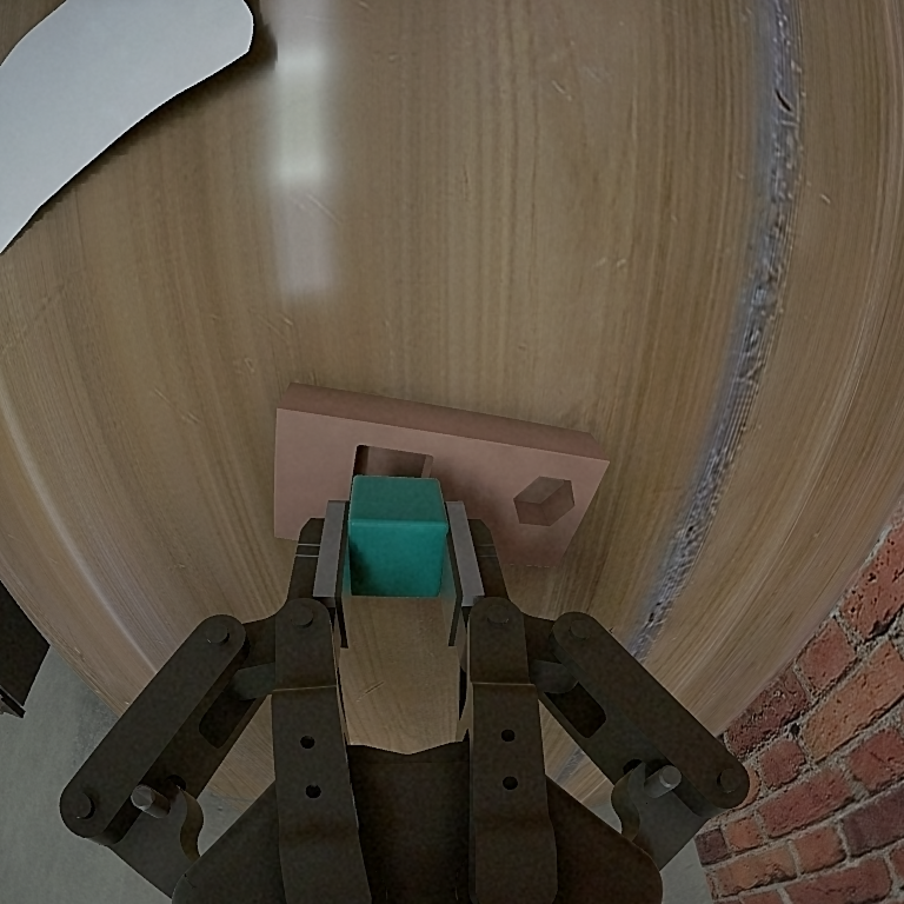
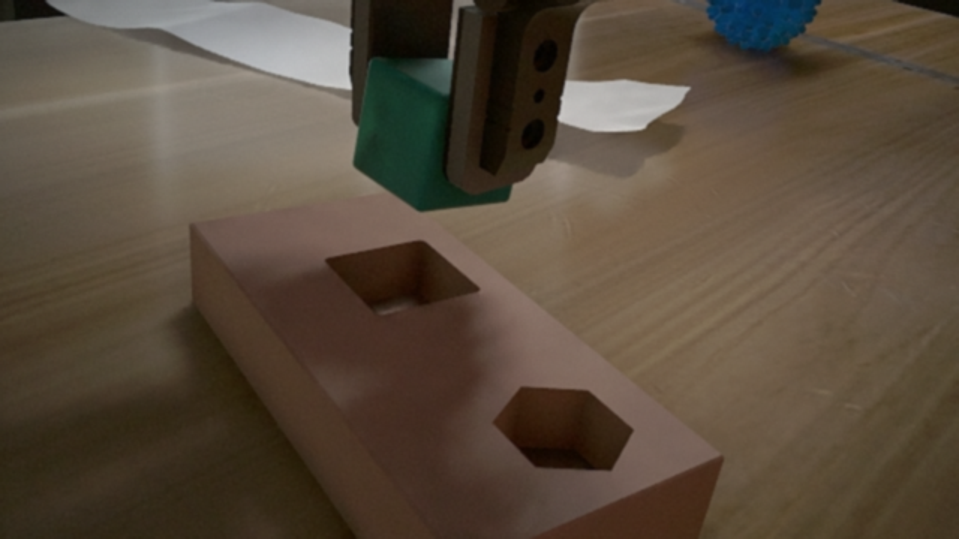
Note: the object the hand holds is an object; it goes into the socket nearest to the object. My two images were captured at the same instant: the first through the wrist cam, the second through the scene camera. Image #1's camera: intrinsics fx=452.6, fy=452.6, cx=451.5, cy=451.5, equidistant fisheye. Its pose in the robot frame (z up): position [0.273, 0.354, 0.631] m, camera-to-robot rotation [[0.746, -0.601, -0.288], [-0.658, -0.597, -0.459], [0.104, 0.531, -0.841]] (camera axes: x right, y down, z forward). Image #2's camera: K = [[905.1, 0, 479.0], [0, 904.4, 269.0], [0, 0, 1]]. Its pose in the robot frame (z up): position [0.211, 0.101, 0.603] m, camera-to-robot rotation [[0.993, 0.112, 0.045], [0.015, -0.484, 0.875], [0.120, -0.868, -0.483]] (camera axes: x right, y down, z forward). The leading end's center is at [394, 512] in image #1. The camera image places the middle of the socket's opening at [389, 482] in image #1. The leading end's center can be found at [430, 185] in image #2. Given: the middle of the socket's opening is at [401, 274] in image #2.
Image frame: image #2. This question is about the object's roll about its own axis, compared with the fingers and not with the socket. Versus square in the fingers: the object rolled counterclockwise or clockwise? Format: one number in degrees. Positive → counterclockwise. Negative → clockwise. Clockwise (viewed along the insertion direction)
-2

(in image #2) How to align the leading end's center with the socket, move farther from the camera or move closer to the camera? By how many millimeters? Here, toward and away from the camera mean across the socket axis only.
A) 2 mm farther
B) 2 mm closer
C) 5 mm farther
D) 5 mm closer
B

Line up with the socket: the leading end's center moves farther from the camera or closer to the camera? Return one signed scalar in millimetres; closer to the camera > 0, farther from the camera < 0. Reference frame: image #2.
2

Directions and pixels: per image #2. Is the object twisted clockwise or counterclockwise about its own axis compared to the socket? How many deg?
6 degrees counterclockwise

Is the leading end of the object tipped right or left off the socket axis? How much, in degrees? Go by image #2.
6 degrees left

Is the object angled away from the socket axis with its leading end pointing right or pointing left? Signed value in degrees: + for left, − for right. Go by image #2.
6

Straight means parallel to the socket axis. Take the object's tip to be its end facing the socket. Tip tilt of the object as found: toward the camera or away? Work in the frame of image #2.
As found, the tip is tilted 4° toward the camera.

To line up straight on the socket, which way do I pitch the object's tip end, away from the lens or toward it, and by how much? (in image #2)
Away from the lens, 4°

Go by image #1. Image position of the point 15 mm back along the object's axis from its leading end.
[395, 540]

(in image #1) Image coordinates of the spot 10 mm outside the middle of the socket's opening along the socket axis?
[389, 499]

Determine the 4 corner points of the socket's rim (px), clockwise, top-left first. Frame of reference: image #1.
[357, 444], [434, 455], [419, 515], [348, 506]

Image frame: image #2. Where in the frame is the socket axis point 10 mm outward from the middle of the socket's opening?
[405, 237]

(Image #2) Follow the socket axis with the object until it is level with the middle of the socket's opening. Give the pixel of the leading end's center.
[421, 272]

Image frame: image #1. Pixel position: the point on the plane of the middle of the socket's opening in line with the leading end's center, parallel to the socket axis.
[394, 471]

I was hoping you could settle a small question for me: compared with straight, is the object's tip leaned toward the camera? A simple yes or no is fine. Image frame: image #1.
No

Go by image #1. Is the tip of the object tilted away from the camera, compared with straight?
Yes
